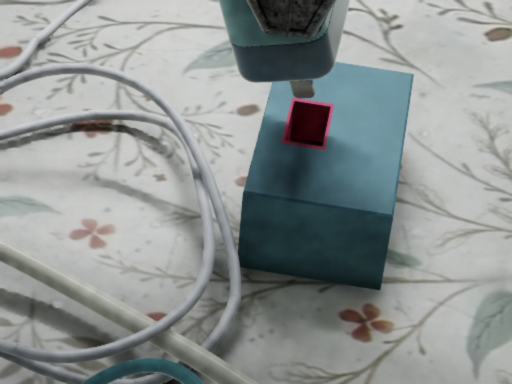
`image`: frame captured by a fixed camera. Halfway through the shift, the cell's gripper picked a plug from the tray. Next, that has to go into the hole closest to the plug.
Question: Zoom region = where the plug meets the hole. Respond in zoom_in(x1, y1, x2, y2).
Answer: zoom_in(250, 0, 420, 170)
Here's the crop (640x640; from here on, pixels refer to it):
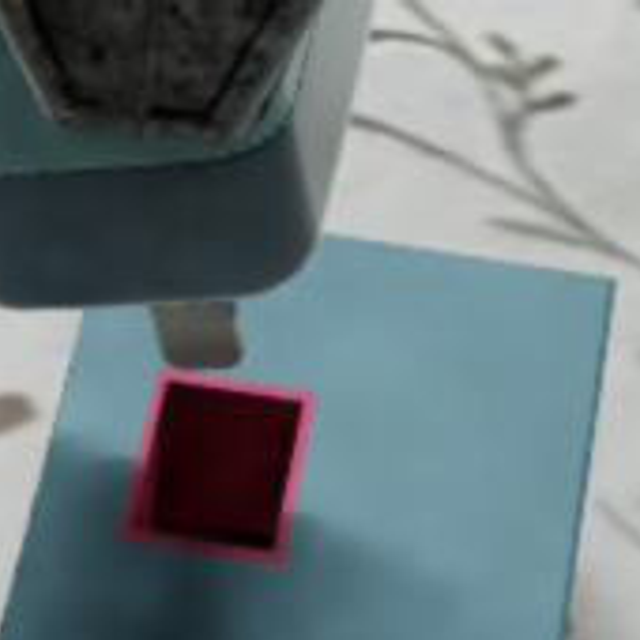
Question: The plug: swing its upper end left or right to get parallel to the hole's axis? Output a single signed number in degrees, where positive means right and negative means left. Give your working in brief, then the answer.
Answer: Leading end at [221, 313]
10 mm back along its center line: [195, 208]
If it were straight, that would be at [234, 206]
The difference has a component of 38.0 px left
At about 13.48 px/mm, that's 38.0 / 13.48 = 2.8 mm
Its upper end leans asin(2.8 / 10) = 16° that way, so its leading end points right
Answer: 16
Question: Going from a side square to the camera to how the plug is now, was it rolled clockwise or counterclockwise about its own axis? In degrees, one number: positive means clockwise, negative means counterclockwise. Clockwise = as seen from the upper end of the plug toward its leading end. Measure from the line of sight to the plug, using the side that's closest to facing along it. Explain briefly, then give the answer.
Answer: Across its leading end, its midline runs from [182, 315] to [261, 311]
Square to the camera, that would run from [182, 323] to [261, 303]
So it's rolled about 18° clockwise
Answer: 18
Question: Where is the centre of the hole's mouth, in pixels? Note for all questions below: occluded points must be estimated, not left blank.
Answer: [218, 464]
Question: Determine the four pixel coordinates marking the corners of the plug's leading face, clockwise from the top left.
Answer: [197, 257], [275, 252], [246, 370], [166, 375]
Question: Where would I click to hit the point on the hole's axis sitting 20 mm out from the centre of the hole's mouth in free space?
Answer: [243, 256]
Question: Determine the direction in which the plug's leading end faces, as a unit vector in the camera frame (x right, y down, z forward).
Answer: [0.22, 0.73, 0.65]
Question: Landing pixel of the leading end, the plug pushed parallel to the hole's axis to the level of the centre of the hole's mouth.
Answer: [204, 460]
